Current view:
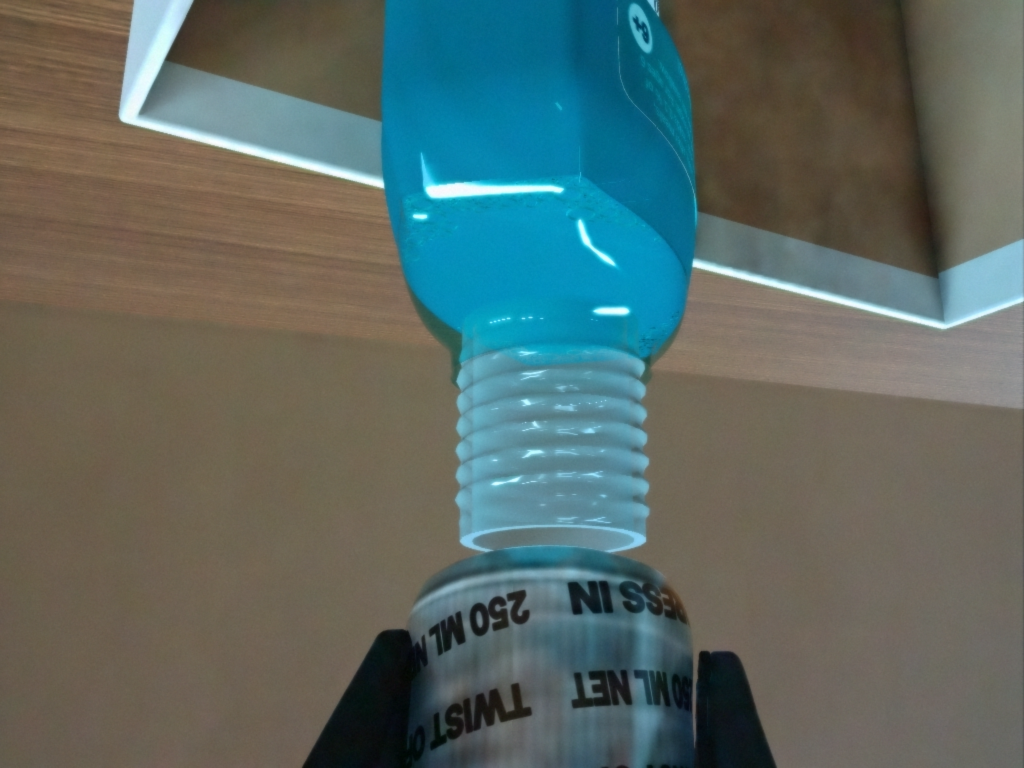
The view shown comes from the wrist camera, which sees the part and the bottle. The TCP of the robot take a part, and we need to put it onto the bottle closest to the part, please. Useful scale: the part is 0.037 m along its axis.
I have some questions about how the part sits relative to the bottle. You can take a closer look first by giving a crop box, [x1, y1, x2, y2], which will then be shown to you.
[280, 358, 690, 768]
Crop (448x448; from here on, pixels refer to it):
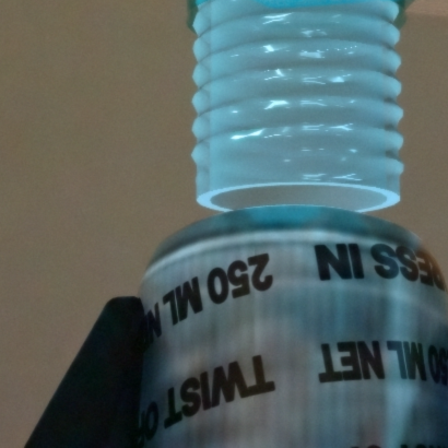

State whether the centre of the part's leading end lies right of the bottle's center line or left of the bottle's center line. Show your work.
Leading end at (292, 262), bottle at (298, 200)
Gap along the axis ≈ 8.0 mm
Pushed straight on, it lands at (291, 189)
Its miss has a component of 6.6 px left
Scale that way ≈ 8.86 px/mm
Offset = 6.6 / 8.86 = 0.7 mm
So: left

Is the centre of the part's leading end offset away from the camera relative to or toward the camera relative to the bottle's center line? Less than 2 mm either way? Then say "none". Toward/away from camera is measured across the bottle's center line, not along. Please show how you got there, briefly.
Leading end at (292, 262), bottle at (298, 200)
Gap along the axis ≈ 8.0 mm
Pushed straight on, it lands at (291, 189)
Its miss has a component of 11.3 px toward the camera
Scale that way ≈ 1.52 px/mm
Offset = 11.3 / 1.52 = 7.4 mm
So: toward

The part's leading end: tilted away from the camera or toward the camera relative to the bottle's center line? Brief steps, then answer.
If it were straight, the part would be seen about 83° from end-on
It's seen about 67° from end-on
Its tail end leans 83 - 67 = 16° toward the camera, so its leading end points away from the camera
So: away

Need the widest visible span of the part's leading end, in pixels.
289 px

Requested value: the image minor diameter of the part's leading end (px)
114 px

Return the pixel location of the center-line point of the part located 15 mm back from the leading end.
(293, 401)

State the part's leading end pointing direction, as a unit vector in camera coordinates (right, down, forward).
[0.01, -0.83, 0.55]

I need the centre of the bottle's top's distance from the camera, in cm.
14.6 cm

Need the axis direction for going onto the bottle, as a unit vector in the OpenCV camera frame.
[0.00, -0.95, 0.30]
